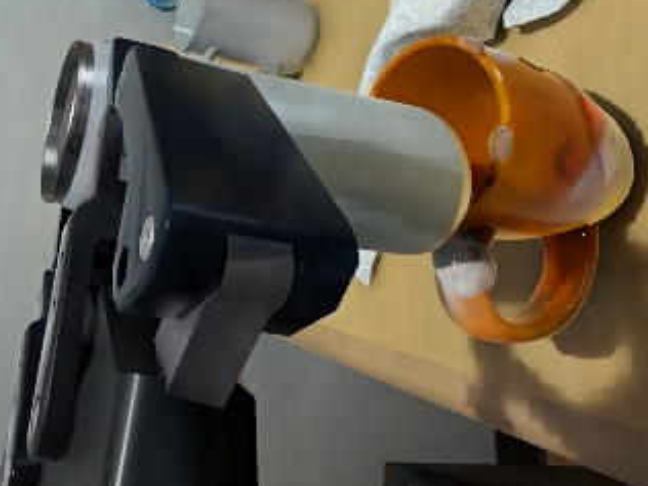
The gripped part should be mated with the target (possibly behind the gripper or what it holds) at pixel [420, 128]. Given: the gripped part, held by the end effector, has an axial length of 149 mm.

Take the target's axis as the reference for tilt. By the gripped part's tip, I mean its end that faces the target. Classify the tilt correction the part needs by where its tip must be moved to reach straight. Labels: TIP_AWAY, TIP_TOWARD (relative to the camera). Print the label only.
TIP_TOWARD
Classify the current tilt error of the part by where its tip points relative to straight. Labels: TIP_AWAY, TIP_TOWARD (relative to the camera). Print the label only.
TIP_AWAY
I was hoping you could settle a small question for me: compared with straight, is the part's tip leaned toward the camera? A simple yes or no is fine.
No
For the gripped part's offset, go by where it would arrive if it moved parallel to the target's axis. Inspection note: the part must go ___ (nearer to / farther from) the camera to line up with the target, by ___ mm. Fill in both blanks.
Farther from, 19.4 mm
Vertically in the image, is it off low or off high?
Low
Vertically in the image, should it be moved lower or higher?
Higher
